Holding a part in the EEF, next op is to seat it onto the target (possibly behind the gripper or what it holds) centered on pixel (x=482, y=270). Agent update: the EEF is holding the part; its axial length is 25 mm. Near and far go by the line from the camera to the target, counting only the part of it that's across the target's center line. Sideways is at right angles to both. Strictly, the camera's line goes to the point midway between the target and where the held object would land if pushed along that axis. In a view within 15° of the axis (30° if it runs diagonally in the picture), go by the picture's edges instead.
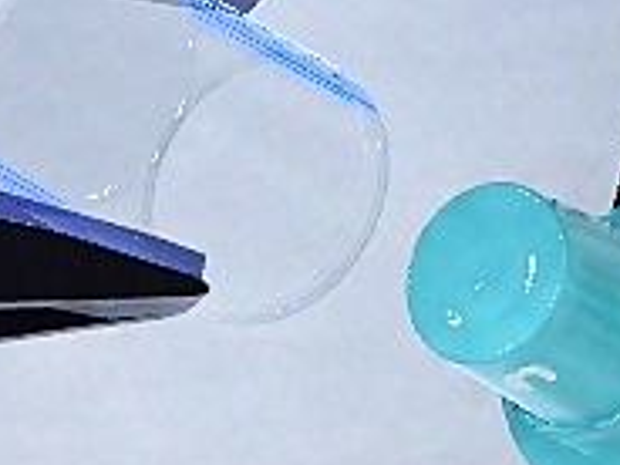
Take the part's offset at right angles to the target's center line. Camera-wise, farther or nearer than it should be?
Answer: Farther

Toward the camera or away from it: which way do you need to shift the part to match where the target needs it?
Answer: Toward

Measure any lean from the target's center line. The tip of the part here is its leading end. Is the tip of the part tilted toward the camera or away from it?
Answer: away

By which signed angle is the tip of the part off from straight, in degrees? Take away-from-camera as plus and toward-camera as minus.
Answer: +3°

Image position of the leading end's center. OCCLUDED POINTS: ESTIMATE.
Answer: [266, 188]

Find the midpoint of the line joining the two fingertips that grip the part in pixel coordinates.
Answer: [226, 138]

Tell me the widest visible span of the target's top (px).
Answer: 193

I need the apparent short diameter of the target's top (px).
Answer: 152

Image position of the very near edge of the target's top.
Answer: [550, 307]

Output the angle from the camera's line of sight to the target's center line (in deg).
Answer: 37

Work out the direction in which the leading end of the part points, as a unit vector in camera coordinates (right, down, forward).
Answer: [0.46, 0.27, 0.85]

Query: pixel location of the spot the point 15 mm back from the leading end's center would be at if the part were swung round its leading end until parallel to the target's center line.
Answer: [145, 123]

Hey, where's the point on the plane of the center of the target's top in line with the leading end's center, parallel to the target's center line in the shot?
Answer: [450, 287]

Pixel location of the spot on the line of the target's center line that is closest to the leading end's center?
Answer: [299, 170]
